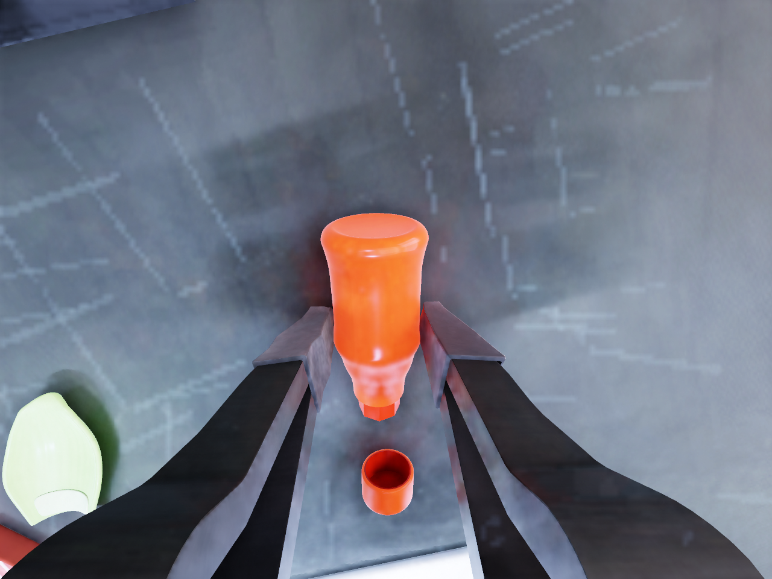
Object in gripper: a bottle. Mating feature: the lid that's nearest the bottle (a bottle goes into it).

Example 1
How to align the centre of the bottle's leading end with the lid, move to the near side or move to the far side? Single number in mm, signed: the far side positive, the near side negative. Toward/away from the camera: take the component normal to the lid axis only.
-7.2

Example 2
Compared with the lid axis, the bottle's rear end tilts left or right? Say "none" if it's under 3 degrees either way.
none

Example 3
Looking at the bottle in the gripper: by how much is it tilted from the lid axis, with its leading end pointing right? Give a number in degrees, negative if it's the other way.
1

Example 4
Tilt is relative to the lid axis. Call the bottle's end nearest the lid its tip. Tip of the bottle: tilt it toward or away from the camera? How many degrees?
Toward, 12°

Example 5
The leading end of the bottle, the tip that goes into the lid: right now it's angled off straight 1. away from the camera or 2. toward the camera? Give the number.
1

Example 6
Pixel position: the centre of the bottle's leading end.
(379, 404)

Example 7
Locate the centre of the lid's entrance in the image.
(387, 468)

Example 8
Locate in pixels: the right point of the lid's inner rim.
(410, 468)

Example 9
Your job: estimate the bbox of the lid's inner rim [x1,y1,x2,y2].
[365, 451, 409, 488]

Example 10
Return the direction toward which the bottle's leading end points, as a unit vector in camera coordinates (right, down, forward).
[0.01, 0.88, 0.48]

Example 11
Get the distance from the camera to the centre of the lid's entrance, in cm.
14.0 cm

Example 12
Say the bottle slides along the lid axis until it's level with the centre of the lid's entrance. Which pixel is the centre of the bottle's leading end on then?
(379, 453)

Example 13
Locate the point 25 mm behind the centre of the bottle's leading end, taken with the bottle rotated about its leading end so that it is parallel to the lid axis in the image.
(379, 345)

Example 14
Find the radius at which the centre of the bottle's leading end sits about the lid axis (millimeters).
8.0
